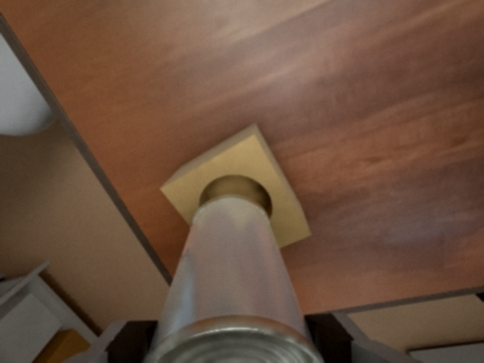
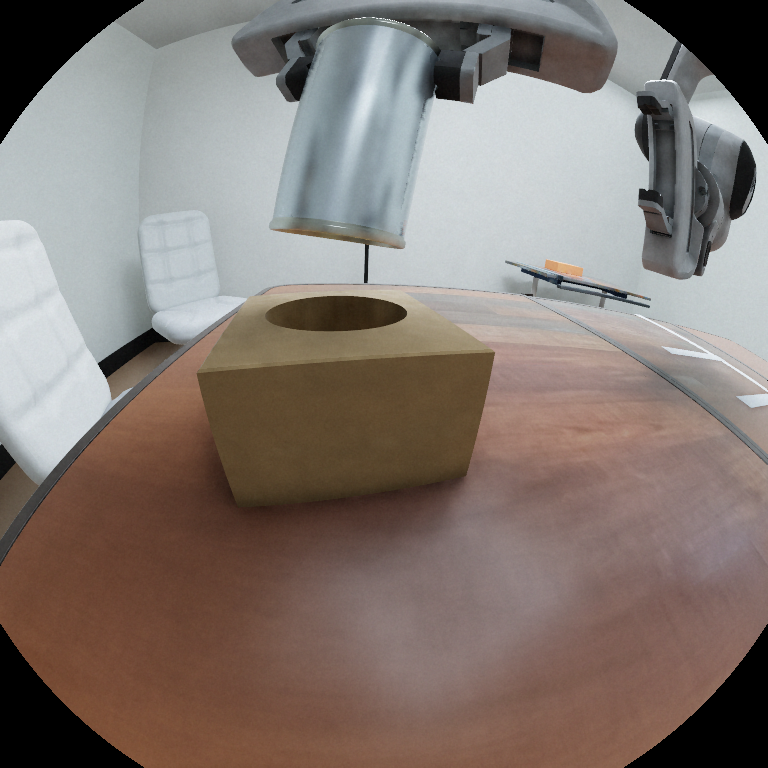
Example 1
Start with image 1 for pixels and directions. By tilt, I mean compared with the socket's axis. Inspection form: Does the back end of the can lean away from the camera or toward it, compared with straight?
The back end leans 8° toward the camera.
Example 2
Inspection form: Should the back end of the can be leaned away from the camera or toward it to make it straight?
The back end should be leaned 8° away from the camera.
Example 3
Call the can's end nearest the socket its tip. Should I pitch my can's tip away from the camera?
No.
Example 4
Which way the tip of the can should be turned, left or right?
It should be turned to the right.
